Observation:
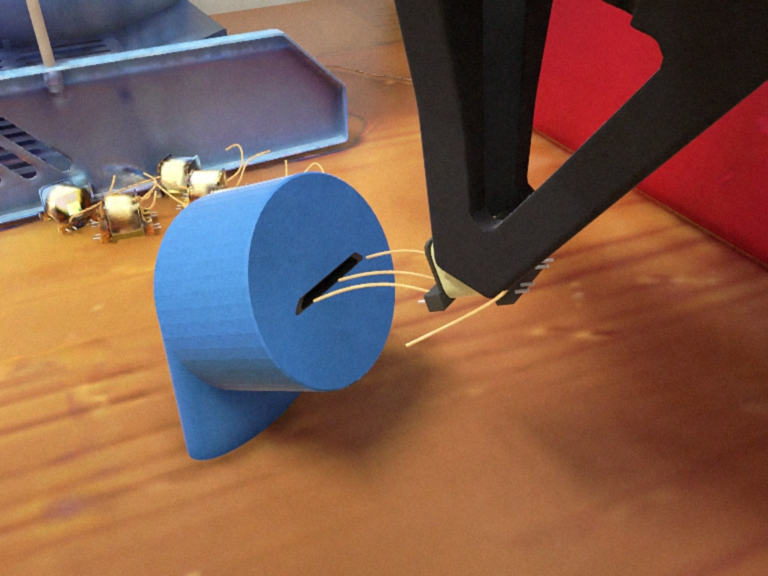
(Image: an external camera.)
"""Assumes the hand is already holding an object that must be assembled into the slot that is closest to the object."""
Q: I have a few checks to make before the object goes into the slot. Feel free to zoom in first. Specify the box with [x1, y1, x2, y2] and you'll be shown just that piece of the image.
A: [280, 190, 500, 410]
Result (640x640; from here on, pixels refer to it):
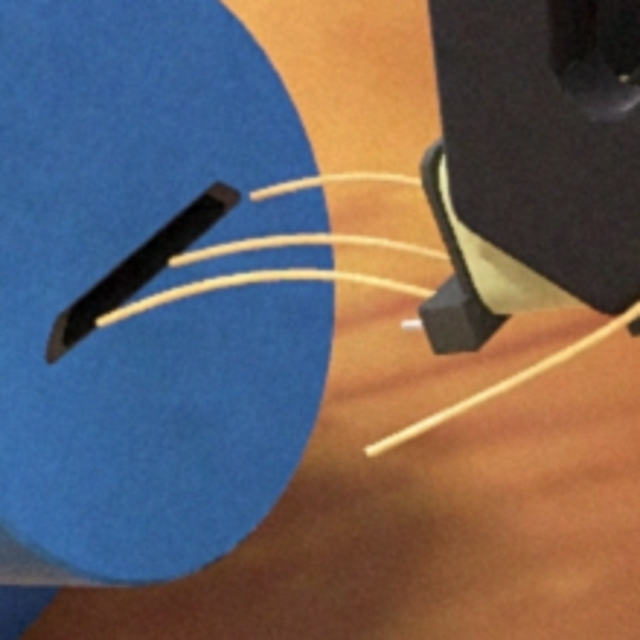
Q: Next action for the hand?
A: It's lined up and straight, so slide it straight in.
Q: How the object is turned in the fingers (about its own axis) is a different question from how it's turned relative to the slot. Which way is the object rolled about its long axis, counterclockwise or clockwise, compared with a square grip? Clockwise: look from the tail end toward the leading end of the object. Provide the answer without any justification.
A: counterclockwise
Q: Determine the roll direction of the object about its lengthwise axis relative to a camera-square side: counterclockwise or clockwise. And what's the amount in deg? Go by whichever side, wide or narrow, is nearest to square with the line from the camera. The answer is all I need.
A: counterclockwise, 22°
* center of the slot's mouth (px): (144,263)
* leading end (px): (178,256)
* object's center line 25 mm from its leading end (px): (434,219)
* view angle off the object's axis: 49°
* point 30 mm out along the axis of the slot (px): (452,231)
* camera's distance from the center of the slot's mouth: 17.9 cm
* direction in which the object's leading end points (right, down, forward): [-0.78, 0.10, 0.62]
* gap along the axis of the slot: 3.6 mm
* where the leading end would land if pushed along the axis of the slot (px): (145,259)
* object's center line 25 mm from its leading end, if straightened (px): (436,228)
